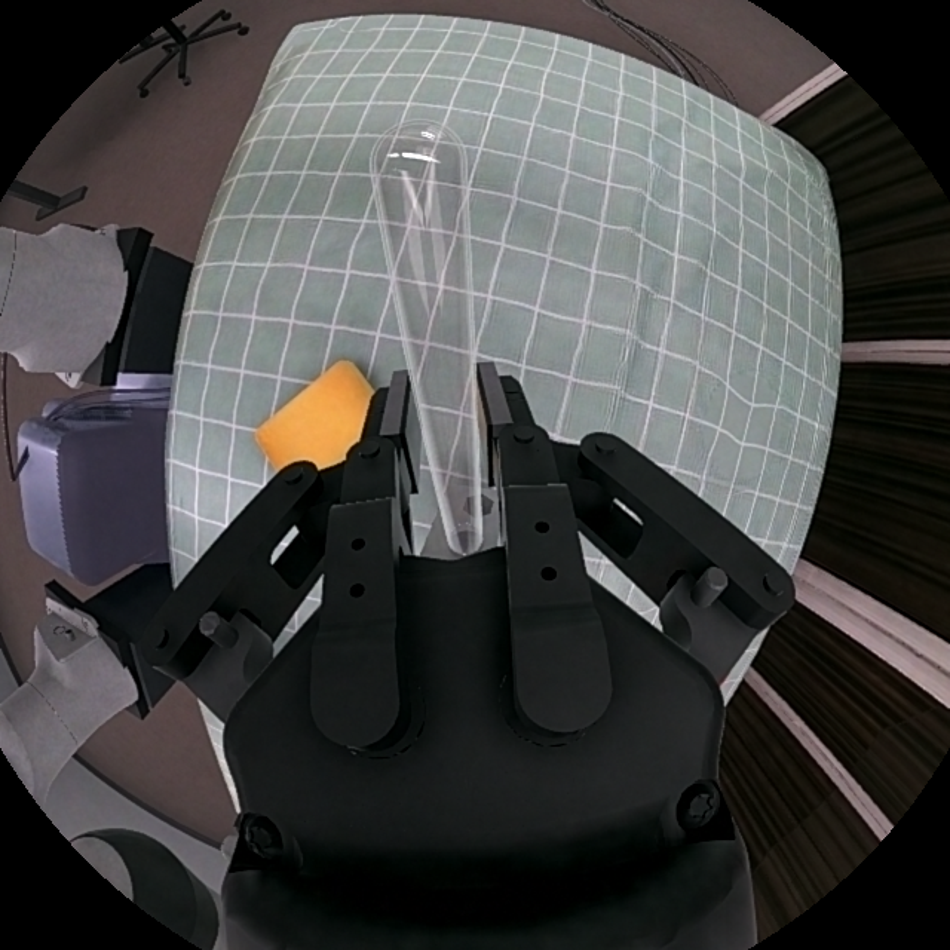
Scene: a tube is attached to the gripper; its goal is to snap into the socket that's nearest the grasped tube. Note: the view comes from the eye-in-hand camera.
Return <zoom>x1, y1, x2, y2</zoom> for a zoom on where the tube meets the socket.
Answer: <zoom>340, 410, 550, 620</zoom>
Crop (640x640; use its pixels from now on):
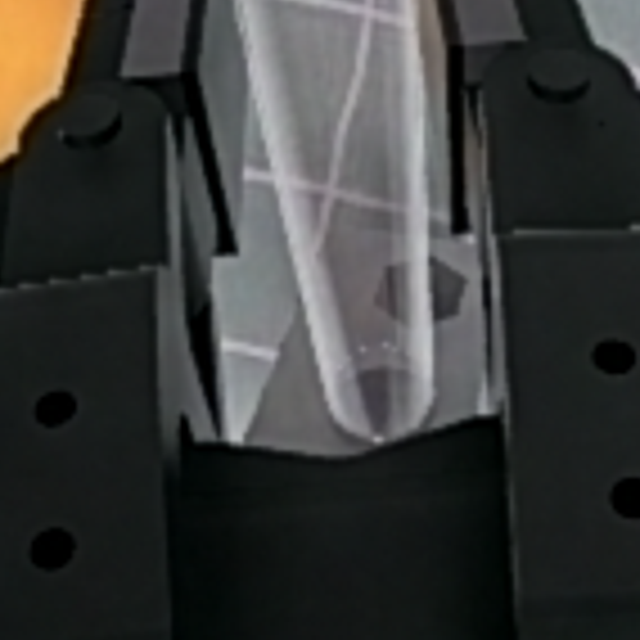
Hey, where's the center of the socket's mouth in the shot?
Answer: (382, 409)
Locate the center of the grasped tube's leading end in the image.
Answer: (380, 392)
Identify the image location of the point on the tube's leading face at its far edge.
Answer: (373, 345)
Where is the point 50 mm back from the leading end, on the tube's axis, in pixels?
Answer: (362, 259)
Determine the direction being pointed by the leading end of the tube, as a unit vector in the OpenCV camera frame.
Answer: [0.03, 0.54, 0.84]
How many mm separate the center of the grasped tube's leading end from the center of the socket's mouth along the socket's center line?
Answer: 8 mm
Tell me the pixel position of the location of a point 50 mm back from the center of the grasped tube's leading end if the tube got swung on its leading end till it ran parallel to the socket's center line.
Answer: (352, 203)
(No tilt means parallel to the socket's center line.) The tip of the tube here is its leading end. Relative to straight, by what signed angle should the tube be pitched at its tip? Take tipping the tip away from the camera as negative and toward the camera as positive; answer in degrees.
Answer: +13°
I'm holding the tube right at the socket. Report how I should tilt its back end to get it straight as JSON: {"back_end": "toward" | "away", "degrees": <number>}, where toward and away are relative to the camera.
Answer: {"back_end": "away", "degrees": 13}
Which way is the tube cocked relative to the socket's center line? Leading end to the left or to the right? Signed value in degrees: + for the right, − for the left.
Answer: 0
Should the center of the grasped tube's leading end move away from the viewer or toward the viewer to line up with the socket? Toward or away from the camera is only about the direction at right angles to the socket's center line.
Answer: away
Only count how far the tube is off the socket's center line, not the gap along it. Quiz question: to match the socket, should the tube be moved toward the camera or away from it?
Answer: Away from it
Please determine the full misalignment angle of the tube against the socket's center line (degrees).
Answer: 13°
